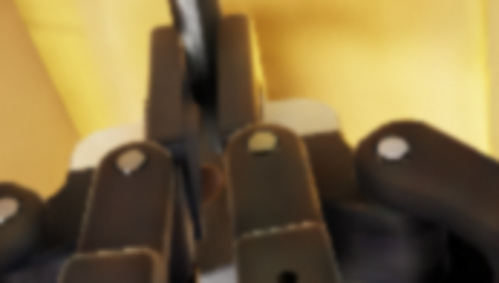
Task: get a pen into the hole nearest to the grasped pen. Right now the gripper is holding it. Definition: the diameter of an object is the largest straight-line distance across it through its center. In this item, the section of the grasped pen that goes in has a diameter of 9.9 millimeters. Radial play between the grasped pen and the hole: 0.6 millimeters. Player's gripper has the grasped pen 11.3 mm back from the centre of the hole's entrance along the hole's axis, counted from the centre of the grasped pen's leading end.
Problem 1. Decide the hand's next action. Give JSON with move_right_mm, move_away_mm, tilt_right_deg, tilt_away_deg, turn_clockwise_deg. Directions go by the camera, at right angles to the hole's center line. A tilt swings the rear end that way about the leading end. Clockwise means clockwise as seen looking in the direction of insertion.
{"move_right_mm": -8.3, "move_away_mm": 4.9, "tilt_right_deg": -9, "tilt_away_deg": -4, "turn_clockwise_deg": 0}
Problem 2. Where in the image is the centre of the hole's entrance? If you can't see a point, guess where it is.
[196, 186]
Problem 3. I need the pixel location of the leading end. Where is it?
[222, 144]
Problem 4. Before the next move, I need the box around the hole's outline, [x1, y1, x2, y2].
[170, 167, 221, 207]
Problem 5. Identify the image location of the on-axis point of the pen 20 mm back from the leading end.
[205, 57]
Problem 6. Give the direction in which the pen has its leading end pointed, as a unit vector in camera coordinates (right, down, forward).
[0.17, 0.93, 0.33]
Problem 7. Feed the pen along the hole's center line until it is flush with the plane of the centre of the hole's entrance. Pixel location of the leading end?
[238, 185]
